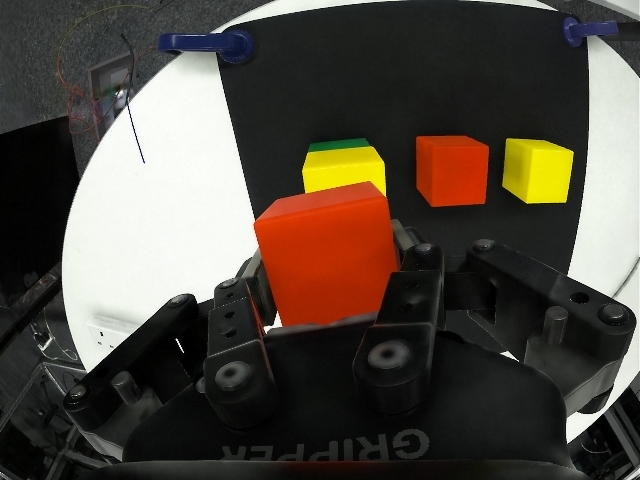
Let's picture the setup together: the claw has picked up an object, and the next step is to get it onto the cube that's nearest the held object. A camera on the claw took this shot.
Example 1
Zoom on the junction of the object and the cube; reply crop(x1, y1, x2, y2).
crop(220, 100, 490, 370)
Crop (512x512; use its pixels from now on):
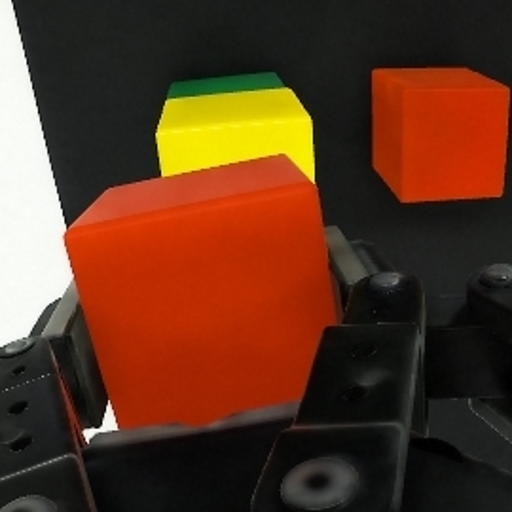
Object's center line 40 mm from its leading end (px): [212, 312]
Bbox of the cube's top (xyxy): [154, 115, 318, 271]
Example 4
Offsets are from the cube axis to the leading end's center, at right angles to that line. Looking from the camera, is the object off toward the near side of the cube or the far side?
Far side
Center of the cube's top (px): [240, 196]
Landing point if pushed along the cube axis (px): [212, 208]
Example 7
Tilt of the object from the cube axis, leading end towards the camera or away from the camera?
Away
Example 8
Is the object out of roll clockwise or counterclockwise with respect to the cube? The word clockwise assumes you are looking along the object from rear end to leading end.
Counterclockwise
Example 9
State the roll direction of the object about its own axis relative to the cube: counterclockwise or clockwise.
Counterclockwise
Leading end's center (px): [213, 258]
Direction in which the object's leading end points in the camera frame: [0.04, -0.29, 0.95]
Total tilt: 10°
